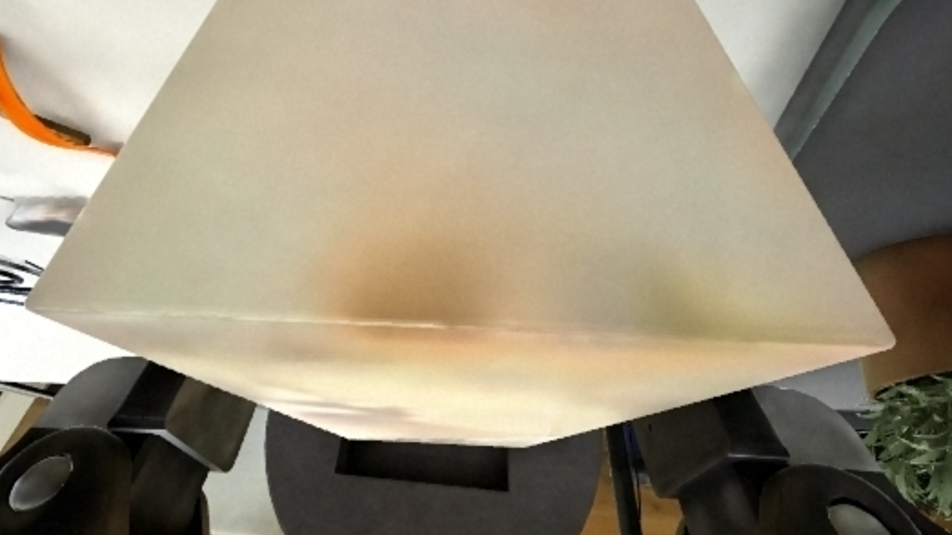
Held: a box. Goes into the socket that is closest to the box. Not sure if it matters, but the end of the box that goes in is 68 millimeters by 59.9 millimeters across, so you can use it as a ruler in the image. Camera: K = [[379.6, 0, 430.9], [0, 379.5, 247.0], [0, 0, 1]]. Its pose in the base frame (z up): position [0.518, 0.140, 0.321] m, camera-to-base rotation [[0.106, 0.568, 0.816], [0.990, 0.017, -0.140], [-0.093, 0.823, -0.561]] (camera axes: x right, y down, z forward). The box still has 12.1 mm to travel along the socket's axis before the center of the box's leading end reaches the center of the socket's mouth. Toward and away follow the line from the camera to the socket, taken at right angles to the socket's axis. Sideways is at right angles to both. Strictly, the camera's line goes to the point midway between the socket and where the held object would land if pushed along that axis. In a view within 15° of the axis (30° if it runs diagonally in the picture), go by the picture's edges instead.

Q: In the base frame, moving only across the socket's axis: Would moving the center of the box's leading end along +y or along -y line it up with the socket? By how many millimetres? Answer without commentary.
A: -y, 5.1 mm
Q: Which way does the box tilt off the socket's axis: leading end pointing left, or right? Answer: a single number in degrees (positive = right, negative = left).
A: -4
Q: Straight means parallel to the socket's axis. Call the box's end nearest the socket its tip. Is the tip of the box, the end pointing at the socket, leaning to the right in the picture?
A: No
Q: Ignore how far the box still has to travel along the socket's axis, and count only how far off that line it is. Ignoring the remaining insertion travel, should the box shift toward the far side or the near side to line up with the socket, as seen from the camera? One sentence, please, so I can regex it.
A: It should shift toward the near side.
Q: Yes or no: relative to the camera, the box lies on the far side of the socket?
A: Yes
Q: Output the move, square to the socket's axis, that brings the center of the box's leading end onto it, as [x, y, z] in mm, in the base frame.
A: [0.0, -5.1, 12.2]
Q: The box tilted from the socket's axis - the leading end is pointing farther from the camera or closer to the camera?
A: farther
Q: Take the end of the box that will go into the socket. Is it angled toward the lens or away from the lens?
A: Away from the lens
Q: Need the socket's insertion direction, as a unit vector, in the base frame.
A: [1.00, 0.00, 0.00]
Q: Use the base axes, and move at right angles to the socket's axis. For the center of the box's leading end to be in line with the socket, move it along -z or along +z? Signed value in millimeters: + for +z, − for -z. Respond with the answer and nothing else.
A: 12.2
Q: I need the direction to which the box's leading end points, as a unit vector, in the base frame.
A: [0.99, -0.11, -0.06]
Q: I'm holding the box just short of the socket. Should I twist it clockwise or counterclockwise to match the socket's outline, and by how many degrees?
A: Clockwise, 3 degrees.
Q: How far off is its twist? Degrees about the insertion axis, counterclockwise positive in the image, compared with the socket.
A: +3
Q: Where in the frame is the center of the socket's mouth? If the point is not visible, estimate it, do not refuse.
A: (427, 400)
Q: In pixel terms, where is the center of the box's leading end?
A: (438, 363)
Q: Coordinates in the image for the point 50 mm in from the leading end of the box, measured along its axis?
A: (440, 323)
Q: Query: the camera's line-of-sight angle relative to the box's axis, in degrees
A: 14°
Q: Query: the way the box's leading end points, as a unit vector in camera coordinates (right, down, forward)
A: [0.00, 0.51, 0.86]
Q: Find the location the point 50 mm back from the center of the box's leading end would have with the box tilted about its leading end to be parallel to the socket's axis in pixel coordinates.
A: (424, 313)
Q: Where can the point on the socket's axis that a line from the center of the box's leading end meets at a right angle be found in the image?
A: (423, 392)
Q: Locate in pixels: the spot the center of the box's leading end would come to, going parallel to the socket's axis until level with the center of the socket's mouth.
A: (441, 372)
